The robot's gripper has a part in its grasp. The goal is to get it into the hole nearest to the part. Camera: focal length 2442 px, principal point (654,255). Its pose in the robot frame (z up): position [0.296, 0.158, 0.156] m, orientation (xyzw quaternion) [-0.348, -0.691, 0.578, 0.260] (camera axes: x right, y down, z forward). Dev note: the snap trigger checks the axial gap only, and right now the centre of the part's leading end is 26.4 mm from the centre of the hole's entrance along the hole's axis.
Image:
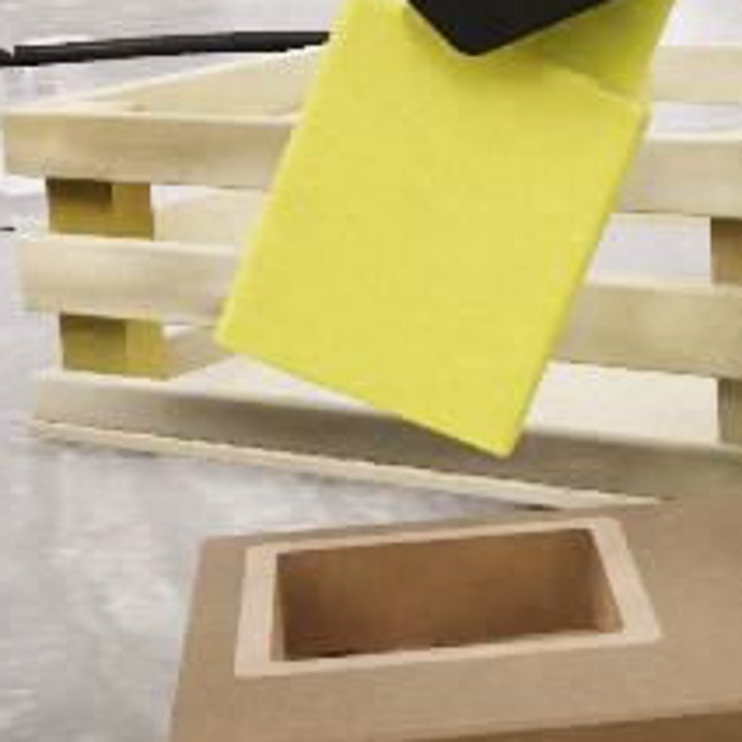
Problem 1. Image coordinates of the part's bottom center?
(378,361)
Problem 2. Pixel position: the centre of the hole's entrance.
(441,590)
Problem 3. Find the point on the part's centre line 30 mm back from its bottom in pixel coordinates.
(482,100)
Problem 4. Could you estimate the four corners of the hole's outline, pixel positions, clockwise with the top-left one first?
(276,552), (590,526), (627,632), (268,663)
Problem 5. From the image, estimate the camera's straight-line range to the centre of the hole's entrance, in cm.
26.9 cm
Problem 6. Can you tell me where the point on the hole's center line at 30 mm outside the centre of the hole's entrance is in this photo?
(424,320)
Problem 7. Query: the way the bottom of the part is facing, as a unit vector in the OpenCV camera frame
[-0.38, 0.90, 0.19]
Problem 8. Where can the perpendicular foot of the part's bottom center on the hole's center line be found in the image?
(426,354)
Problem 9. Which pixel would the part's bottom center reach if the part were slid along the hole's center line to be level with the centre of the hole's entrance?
(394,599)
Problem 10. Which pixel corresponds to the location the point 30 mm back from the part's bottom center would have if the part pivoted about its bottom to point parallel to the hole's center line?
(359,78)
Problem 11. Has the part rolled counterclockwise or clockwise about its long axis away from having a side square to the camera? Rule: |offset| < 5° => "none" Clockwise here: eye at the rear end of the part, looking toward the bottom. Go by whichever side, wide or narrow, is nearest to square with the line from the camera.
none
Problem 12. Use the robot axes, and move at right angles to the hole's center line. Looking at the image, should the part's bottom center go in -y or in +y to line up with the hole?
+y
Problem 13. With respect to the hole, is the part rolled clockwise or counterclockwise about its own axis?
clockwise
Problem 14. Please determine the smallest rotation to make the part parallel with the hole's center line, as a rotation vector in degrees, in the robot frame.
[20, 15, 0]
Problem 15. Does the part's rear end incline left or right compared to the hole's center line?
right
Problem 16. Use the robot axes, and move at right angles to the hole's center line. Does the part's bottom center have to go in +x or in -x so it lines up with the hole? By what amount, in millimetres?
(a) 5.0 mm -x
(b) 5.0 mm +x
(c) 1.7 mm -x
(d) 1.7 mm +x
a
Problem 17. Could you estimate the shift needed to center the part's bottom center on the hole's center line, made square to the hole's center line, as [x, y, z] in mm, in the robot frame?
[-5.0, 2.3, 0.0]
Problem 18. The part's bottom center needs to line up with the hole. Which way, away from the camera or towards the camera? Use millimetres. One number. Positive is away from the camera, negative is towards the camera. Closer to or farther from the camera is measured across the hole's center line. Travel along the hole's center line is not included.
1.9
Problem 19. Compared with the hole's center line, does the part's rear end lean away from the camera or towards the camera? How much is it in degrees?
towards, 4°
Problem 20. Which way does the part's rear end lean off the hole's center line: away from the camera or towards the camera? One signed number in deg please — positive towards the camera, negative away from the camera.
4
